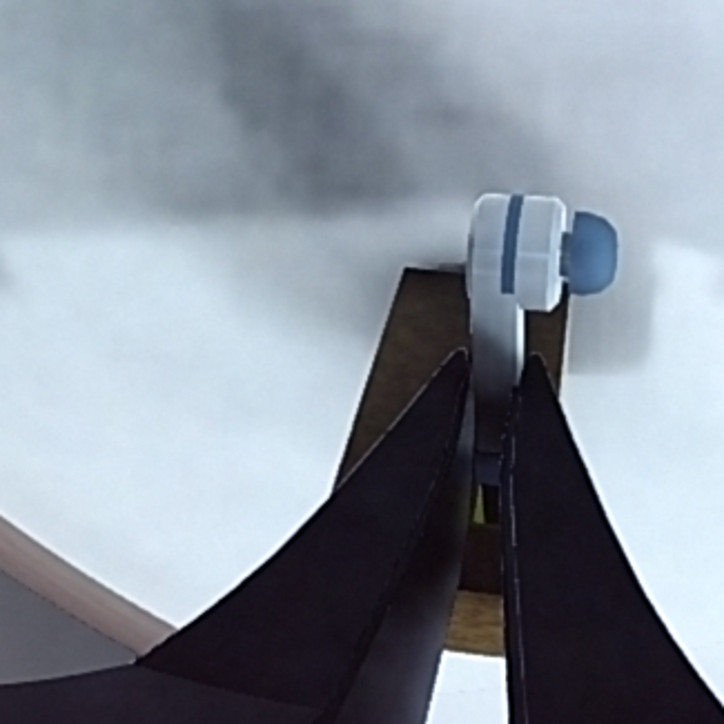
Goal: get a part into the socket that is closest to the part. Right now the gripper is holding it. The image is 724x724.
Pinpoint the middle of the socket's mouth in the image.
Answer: (500, 503)
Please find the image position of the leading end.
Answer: (500, 471)
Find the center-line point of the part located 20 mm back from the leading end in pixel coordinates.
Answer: (500, 359)
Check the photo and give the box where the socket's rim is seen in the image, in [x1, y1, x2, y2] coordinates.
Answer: [473, 480, 527, 527]
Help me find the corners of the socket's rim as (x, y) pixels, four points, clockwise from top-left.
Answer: (480, 480), (527, 485), (521, 527), (473, 522)
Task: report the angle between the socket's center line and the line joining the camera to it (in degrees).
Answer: 30
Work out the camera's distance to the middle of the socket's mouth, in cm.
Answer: 12.5 cm
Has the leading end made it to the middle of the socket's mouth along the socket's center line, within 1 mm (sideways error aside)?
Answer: no
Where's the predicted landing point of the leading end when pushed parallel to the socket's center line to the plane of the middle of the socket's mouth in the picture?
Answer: (502, 497)
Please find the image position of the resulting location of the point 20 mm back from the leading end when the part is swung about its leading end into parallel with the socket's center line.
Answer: (496, 386)
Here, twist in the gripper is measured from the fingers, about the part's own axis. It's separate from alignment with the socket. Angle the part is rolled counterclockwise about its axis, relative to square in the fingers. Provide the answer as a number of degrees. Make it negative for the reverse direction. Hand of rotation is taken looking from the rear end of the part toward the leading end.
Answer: -2
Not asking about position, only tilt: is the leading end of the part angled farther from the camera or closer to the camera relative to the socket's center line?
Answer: closer
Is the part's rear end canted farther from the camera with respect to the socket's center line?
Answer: yes
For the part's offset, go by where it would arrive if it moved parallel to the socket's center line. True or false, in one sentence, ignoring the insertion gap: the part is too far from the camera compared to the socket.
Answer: True, it is too far from the camera.
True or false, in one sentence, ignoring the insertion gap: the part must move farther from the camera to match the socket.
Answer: False, it must not move farther from the camera.
